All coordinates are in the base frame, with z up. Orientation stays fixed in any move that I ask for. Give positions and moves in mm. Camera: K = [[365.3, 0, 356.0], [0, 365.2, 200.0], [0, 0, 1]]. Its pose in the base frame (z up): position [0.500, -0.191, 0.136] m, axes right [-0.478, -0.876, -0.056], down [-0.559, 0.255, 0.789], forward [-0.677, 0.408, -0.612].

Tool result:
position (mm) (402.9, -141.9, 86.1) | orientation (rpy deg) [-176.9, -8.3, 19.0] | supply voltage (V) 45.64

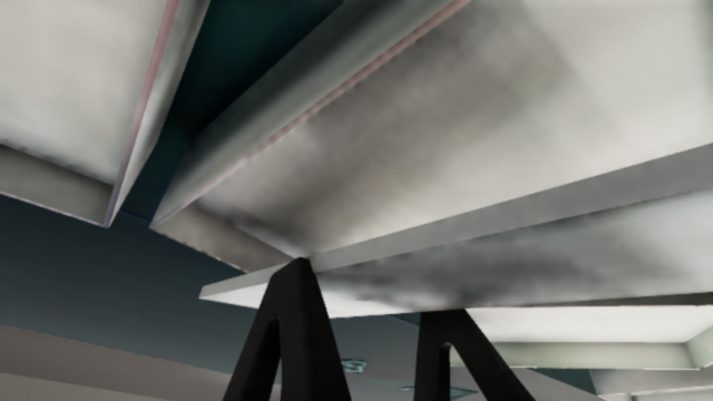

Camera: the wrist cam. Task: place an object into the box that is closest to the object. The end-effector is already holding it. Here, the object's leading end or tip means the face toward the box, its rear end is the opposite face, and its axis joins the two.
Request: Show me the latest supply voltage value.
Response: 45.64 V
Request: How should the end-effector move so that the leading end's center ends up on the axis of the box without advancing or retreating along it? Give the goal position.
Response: (397.7, -151.1, 86.1)
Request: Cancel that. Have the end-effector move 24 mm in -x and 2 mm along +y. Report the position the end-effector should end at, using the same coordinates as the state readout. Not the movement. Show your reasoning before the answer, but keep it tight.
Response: Now at (402.9, -141.9, 86.1)
Move by (-24.0, 2.0, 0.0)
x: 402.9 - 24.0 = 378.9
y: -141.9 + 2.0 = -139.9
z: 86.1 + 0.0 = 86.1
Final answer: (378.9, -139.9, 86.1)
